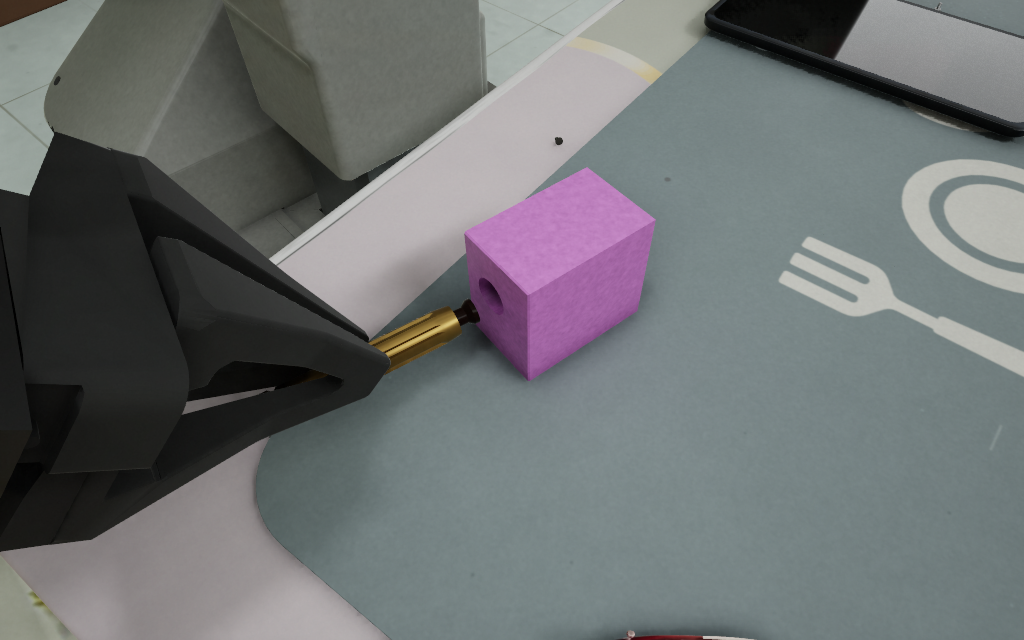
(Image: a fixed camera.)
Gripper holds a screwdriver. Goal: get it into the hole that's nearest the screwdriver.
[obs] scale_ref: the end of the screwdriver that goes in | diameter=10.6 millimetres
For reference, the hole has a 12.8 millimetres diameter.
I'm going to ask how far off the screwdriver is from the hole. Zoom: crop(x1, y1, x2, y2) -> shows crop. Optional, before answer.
crop(370, 250, 540, 420)
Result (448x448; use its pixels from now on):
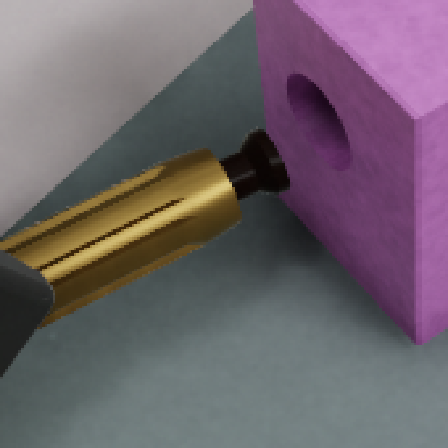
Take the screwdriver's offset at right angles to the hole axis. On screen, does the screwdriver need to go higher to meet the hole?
Yes
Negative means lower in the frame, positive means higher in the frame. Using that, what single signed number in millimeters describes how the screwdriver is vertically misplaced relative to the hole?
-1.1 mm
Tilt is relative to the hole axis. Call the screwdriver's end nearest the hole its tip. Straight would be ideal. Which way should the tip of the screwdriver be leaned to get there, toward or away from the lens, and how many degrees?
Away from the lens, 6°
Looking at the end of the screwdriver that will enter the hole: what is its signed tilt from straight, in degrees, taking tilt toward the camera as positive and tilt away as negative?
6°
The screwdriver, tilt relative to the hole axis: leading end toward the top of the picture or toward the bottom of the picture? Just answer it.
down
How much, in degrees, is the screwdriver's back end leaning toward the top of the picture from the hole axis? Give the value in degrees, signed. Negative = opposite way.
4
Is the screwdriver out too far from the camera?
Yes
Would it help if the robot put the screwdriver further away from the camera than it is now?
No
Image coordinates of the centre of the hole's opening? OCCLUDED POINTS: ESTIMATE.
x=318, y=122
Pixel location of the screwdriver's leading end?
x=275, y=158
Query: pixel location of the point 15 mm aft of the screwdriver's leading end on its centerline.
x=159, y=215
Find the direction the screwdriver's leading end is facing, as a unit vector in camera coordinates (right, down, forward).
[0.86, -0.44, 0.27]
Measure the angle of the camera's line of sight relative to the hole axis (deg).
69°
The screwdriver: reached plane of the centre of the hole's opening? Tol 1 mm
no
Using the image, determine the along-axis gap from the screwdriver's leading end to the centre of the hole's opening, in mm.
6.1 mm
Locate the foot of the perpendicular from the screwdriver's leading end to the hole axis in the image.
x=275, y=147
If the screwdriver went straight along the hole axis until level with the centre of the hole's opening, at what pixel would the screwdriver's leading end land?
x=318, y=132
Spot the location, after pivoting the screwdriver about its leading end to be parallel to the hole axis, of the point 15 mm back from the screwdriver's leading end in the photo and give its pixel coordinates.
x=165, y=221
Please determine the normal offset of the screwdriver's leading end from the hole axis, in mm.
2.1 mm
